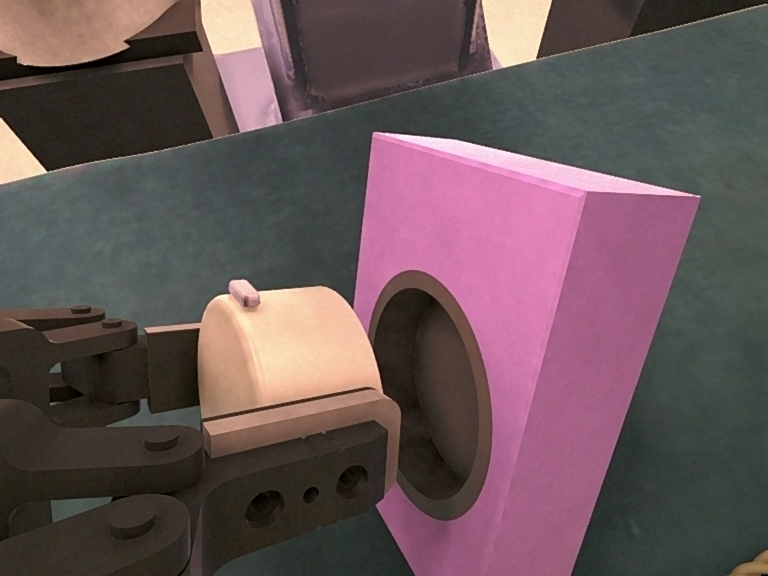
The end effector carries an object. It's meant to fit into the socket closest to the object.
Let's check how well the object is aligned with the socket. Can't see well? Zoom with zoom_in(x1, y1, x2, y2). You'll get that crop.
zoom_in(100, 166, 510, 576)
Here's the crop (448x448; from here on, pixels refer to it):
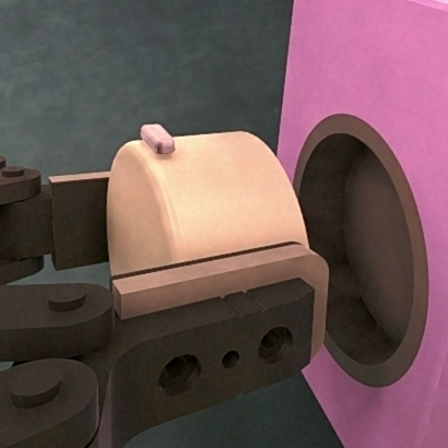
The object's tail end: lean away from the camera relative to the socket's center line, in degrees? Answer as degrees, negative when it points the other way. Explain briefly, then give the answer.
If it were straight, the object would be seen about 71° from end-on
It's seen about 65° from end-on
Its tail end leans 71 - 65 = 6° toward the camera, so its leading end points away from the camera
Answer: -6
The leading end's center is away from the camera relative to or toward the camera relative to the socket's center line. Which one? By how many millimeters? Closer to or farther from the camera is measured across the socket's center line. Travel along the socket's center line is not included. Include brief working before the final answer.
Leading end at [250, 245], socket at [345, 245]
Gap along the axis ≈ 26.2 mm
Pushed straight in, it lands at [346, 231]
Its miss has a component of 3.8 px toward the camera
Scale that way ≈ 1.85 px/mm
Offset = 3.8 / 1.85 = 2.1 mm
Answer: toward, 2.1 mm
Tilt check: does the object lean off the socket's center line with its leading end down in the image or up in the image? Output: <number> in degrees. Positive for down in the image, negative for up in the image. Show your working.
Leading end at [250, 245]
20 mm back along its center line: [167, 263]
If it were straight, that would be at [164, 258]
The difference has a component of 5.7 px down in the image
At about 4.65 px/mm, that's 5.7 / 4.65 = 1.2 mm
Its tail end leans asin(1.2 / 20) = 3° that way, so its leading end points up in the image
Answer: -3
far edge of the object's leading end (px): [209, 253]
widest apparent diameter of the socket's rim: 235 px
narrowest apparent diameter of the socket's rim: 111 px
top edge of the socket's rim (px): [327, 136]
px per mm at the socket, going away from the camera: 1.8
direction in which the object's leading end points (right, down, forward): [0.84, -0.08, 0.54]
